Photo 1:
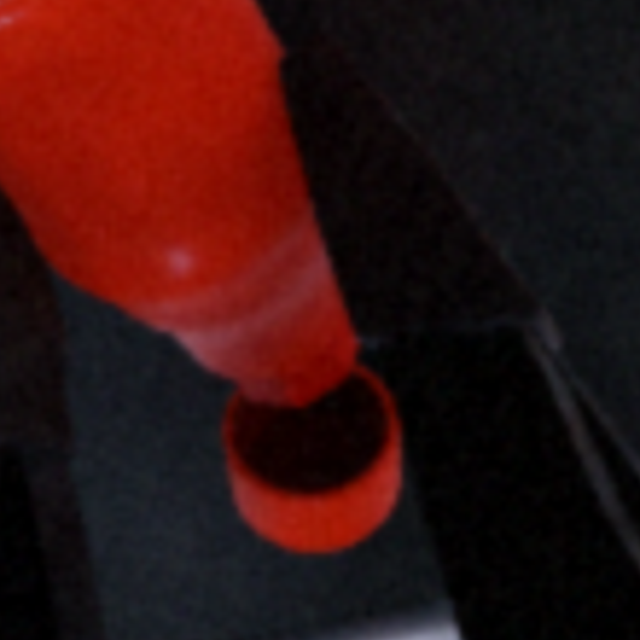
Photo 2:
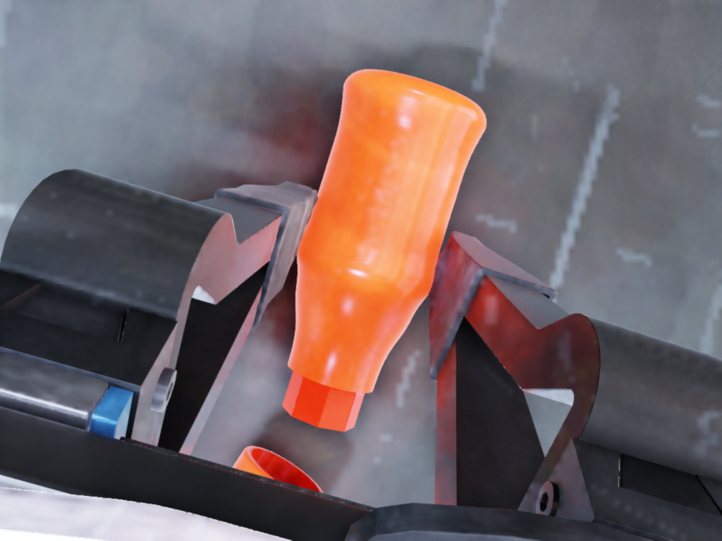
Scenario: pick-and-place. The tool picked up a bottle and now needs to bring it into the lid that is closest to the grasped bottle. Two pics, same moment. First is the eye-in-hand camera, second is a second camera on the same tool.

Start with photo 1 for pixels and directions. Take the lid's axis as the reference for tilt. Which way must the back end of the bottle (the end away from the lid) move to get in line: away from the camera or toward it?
Away from the camera

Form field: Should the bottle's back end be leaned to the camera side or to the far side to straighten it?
The back end should be leaned 3° to the far side.

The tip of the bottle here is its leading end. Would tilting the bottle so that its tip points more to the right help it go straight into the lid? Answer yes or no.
no

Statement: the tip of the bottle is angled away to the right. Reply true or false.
true

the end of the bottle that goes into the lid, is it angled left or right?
right

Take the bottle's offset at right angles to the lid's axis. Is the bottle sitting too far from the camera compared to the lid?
Yes

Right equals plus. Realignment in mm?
1 mm

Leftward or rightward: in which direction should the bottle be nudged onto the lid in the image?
Rightward
